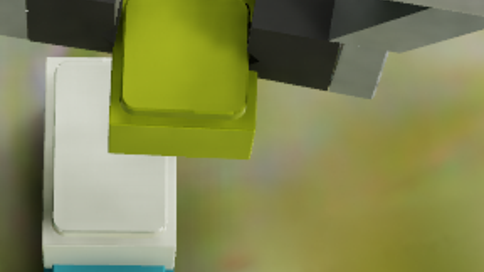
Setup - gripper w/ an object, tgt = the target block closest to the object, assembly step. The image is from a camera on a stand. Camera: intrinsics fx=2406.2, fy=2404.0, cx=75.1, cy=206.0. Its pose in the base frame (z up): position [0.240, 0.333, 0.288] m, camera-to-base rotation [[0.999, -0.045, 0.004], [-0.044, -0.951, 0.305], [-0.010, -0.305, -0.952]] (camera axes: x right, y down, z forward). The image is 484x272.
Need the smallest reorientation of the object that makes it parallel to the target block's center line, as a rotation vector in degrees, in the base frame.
[0, 0, 0]
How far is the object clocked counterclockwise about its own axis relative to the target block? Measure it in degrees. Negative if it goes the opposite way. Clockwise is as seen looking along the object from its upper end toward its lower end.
-2
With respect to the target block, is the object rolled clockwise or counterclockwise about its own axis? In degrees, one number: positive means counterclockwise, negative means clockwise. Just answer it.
-2
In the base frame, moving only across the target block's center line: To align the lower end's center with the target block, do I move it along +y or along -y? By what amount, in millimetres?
-y, 0.4 mm
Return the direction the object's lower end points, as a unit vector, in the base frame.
[-0.01, -0.01, -1.00]
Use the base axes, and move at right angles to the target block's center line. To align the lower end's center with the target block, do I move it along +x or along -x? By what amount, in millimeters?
-x, 7.9 mm
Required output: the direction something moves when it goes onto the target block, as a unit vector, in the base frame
[0.00, 0.00, -1.00]
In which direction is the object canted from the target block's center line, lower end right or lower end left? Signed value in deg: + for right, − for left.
0
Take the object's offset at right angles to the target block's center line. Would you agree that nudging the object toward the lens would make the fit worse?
No
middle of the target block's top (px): (110,145)
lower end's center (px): (181,90)
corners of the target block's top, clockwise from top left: (53,59), (168,60), (167,233), (50,232)
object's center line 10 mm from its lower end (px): (184,57)
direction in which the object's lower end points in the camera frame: [0.00, 0.31, 0.95]
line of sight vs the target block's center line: 19°
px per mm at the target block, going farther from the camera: 8.0
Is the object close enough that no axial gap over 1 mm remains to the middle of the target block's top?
no
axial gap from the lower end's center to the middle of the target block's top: 16.4 mm
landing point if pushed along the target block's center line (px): (177,139)
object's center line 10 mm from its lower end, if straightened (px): (184,58)
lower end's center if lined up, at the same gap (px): (110,97)
